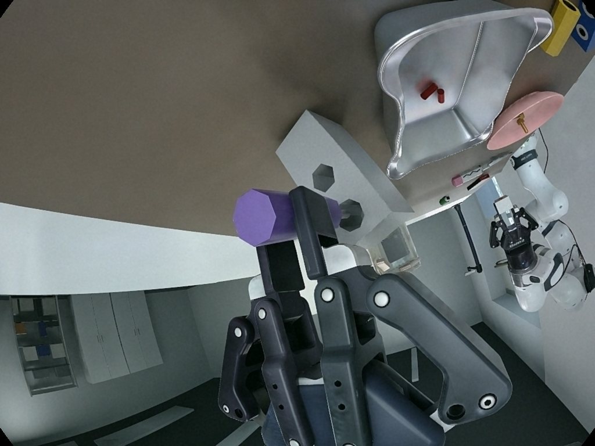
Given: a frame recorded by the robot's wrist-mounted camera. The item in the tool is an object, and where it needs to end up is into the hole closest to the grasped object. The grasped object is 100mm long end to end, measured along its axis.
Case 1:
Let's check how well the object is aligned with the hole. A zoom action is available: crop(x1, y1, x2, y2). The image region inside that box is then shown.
crop(280, 160, 380, 260)
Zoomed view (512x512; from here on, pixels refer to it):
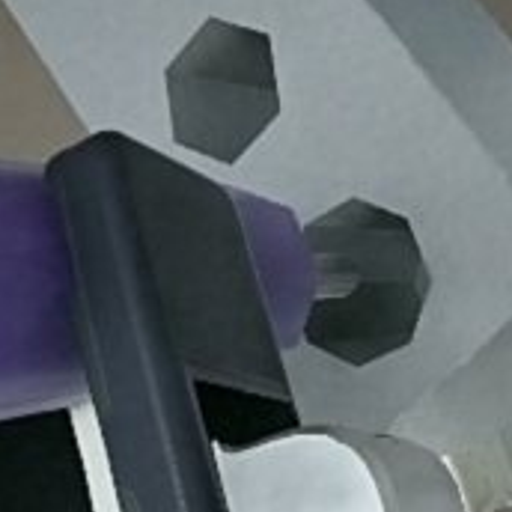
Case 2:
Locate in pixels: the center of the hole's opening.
[356, 282]
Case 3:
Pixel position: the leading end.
[340, 275]
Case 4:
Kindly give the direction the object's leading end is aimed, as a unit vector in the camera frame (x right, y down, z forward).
[0.52, -0.05, 0.85]
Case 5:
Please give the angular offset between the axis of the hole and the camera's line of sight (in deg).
31 deg
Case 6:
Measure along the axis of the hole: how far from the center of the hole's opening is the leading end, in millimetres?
3.4 mm
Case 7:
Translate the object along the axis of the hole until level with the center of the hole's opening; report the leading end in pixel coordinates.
[353, 275]
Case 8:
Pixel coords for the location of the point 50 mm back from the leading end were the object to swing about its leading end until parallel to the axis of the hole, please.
[97, 276]
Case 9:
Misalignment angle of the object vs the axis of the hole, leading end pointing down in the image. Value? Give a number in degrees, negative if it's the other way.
-1
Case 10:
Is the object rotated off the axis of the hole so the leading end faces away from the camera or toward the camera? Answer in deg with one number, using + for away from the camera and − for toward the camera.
12
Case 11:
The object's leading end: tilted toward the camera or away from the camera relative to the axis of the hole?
away
